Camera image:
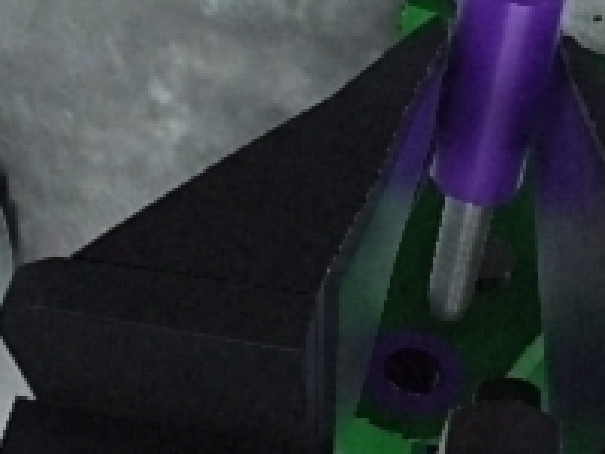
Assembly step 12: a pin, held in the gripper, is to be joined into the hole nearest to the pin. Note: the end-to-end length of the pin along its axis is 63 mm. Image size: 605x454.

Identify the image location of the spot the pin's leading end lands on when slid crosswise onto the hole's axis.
(414, 364)
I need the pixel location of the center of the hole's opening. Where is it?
(413, 371)
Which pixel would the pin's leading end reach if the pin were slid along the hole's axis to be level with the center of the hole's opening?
(445, 318)
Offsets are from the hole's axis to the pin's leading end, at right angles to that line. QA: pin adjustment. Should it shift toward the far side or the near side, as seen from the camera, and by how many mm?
Near side, 13.6 mm
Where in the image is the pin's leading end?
(446, 311)
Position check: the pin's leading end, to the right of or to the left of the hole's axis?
right
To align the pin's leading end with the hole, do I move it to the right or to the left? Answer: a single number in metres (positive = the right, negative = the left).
-0.0038
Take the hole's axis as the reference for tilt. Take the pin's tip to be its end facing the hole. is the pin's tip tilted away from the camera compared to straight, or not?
no
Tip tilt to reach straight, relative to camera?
5° away from the camera.
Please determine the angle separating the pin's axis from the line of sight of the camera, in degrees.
48°
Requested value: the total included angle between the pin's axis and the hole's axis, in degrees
5°
